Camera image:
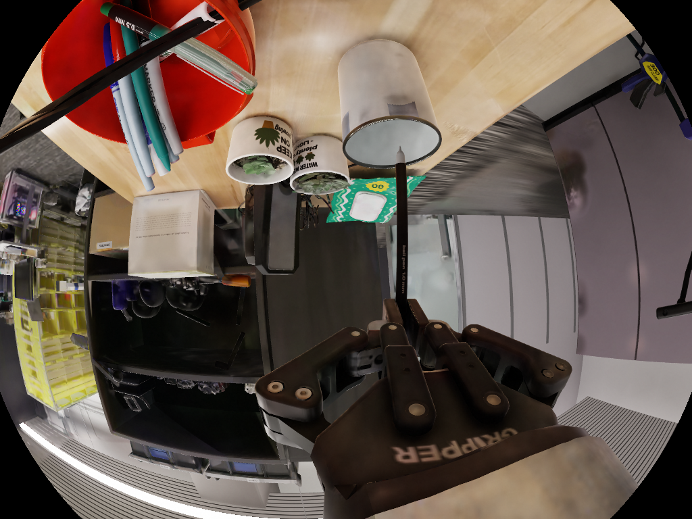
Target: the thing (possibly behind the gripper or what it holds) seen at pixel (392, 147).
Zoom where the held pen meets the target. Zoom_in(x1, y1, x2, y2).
zoom_in(320, 40, 520, 240)
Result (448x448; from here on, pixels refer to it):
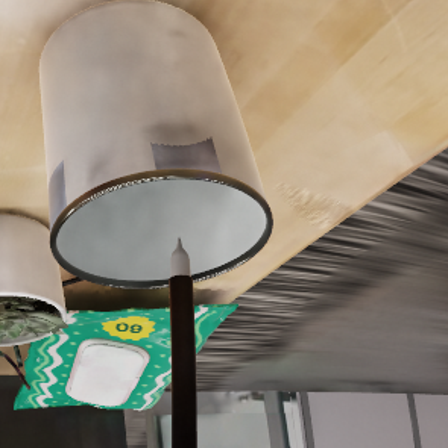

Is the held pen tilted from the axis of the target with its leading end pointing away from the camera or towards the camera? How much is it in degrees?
towards, 1°

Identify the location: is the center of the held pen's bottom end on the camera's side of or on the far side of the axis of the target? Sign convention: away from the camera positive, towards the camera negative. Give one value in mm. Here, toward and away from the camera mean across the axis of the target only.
-7

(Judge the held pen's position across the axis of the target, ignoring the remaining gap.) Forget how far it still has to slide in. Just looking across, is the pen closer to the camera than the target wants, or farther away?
closer
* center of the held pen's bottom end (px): (178, 237)
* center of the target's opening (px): (163, 241)
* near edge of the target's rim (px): (150, 181)
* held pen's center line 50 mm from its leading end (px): (184, 389)
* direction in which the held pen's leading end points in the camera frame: [0.02, -1.00, 0.05]
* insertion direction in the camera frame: [-0.07, -0.99, 0.11]
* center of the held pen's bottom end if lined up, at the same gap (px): (164, 250)
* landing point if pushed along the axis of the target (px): (177, 228)
